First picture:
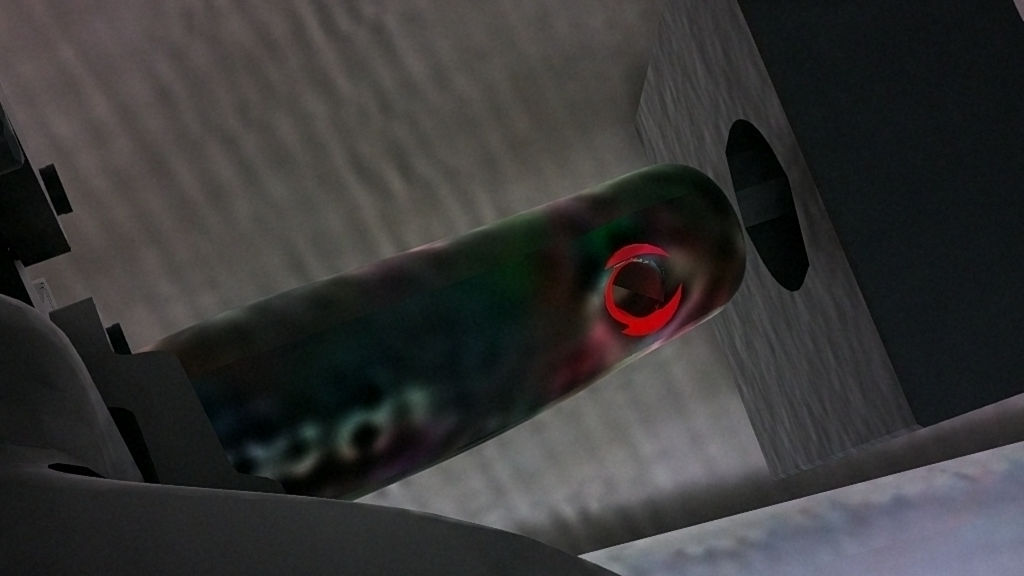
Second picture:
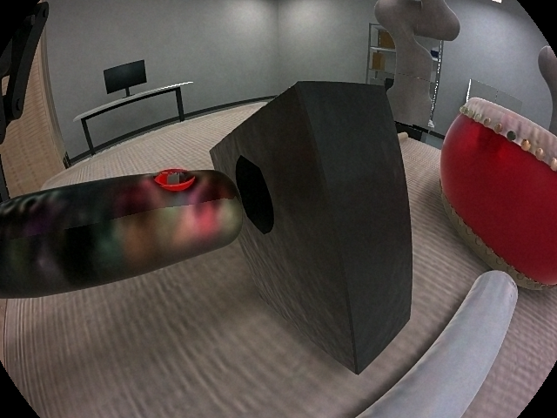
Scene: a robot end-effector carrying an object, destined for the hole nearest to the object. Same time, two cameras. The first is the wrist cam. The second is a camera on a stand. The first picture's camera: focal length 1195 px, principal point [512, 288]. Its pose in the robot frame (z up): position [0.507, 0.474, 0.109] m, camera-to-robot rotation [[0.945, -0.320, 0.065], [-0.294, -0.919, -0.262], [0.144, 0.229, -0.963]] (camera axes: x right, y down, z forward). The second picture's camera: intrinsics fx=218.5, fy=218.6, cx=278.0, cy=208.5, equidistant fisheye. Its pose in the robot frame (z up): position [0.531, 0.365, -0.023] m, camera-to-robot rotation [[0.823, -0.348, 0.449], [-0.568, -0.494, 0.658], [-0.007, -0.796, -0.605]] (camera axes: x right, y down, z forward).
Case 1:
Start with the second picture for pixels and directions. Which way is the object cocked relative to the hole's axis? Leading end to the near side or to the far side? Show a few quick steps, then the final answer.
If it were straight, the object would be seen about 73° from end-on
It's seen about 65° from end-on
Its tail end leans 73 - 65 = 8° to the near side, so its leading end points to the far side
Final answer: far side
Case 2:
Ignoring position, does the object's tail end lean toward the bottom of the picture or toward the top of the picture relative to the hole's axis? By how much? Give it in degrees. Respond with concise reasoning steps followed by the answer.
Leading end at [234, 202]
50 mm back along its center line: [91, 239]
If it were straight, that would be at [103, 255]
The difference has a component of 18.7 px toward the top of the picture
At about 3.23 px/mm, that's 18.7 / 3.23 = 5.8 mm
Its tail end leans asin(5.8 / 50) = 7° that way, so its leading end points toward the bottom of the picture
Final answer: up, 7°
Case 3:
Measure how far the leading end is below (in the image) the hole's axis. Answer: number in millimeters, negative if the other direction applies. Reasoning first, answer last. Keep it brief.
Leading end at [234, 202], hole at [252, 196]
Gap along the axis ≈ 7.4 mm
Pushed straight in, it lands at [252, 195]
Its miss has a component of 0.2 px toward the top of the picture
Scale that way ≈ 2.72 px/mm
Offset = 0.2 / 2.72 = 0.1 mm
Final answer: -0.1
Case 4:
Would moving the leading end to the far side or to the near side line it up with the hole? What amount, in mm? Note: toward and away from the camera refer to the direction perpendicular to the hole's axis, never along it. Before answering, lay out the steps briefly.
The second picture: leading end at [234, 202], hole at [252, 196]
The first picture: leading end at [720, 220], hole at [764, 205]
Let g be the gap along the axis, d the offset away from the second picture's camera, and s the offset downward in the second picture
s ≈ -0.1 mm
In the second picture it looks 6.9 mm out along the axis: 0.93 g + 0.37 d = 6.9
In the first picture it looks 0.1 mm across the axis (down is positive): -0.93 d + 0.36 s = 0.1
Solving: g = 7.5 mm, d = -0.1 mm
Final answer: far side, 0.1 mm
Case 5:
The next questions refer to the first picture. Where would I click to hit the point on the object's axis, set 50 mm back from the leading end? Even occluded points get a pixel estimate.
[430, 354]
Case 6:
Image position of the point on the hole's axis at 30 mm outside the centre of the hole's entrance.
[583, 266]
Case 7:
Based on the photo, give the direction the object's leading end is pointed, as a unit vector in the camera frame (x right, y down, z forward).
[0.89, -0.40, 0.22]
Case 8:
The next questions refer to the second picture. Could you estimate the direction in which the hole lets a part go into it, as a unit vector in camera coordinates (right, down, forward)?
[0.82, -0.35, 0.45]
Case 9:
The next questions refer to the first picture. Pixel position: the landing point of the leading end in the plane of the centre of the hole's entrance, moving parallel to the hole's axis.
[765, 205]
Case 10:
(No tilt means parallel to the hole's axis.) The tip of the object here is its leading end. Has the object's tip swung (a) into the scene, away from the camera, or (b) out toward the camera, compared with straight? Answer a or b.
a
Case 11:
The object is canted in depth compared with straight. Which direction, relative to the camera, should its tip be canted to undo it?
Toward the camera
